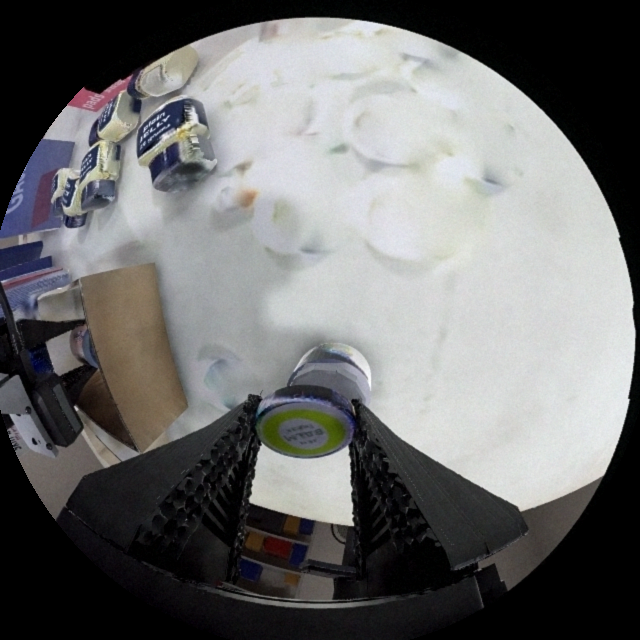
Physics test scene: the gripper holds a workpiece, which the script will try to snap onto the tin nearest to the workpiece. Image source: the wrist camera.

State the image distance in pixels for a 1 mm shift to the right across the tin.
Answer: 2.3
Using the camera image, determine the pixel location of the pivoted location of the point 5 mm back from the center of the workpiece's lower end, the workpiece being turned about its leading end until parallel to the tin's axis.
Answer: (302, 429)
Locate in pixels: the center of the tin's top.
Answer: (325, 404)
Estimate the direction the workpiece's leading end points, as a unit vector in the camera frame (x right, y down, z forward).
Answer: [0.00, -0.42, 0.91]
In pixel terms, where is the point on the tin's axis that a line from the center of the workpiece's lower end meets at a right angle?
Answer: (320, 419)
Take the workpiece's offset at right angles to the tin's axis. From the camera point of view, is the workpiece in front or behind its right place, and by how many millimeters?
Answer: Behind, 3.5 mm
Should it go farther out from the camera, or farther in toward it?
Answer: Farther in toward the camera, 3.5 mm.
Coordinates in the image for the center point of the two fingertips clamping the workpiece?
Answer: (306, 410)
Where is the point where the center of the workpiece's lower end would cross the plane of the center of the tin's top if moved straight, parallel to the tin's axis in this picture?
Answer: (310, 406)
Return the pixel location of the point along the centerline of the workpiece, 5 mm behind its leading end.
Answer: (304, 430)
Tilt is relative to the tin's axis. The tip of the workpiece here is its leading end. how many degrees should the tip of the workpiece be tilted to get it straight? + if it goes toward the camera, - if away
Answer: -4.3°
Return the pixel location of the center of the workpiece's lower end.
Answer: (305, 421)
